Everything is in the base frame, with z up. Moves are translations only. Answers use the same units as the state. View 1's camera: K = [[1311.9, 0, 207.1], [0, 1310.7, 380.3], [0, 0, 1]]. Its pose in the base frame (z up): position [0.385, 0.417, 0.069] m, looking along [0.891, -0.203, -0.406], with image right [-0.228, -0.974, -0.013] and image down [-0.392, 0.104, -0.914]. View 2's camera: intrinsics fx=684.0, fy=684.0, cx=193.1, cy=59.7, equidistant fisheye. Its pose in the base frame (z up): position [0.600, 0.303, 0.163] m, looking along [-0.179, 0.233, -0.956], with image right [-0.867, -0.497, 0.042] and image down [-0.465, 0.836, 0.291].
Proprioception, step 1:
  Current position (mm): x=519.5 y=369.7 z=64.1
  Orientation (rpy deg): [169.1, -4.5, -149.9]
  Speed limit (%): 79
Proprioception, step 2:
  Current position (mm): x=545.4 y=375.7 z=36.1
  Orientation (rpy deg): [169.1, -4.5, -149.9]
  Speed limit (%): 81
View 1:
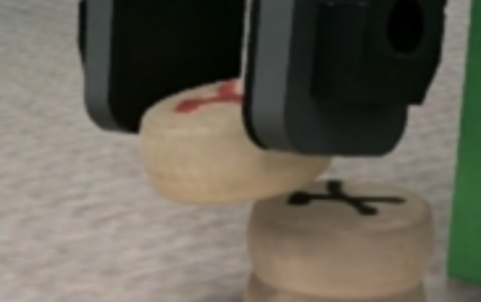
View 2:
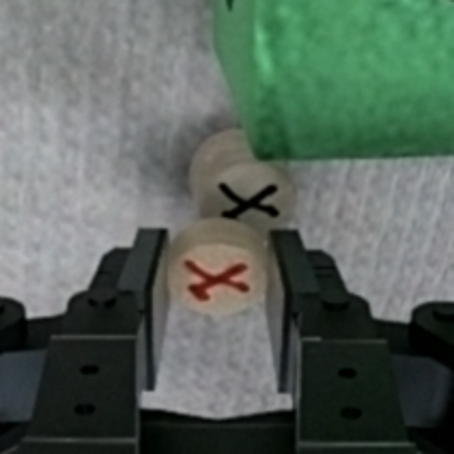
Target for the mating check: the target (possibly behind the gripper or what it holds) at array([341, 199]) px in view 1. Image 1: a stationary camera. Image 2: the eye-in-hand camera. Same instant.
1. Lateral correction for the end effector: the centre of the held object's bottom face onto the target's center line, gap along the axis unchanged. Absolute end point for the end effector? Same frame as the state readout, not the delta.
x=544.2 y=362.8 z=36.1
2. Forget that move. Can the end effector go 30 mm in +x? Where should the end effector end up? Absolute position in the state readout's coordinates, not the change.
x=575.4 y=375.7 z=36.1
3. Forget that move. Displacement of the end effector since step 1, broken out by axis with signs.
x=25.9 y=6.0 z=-28.0
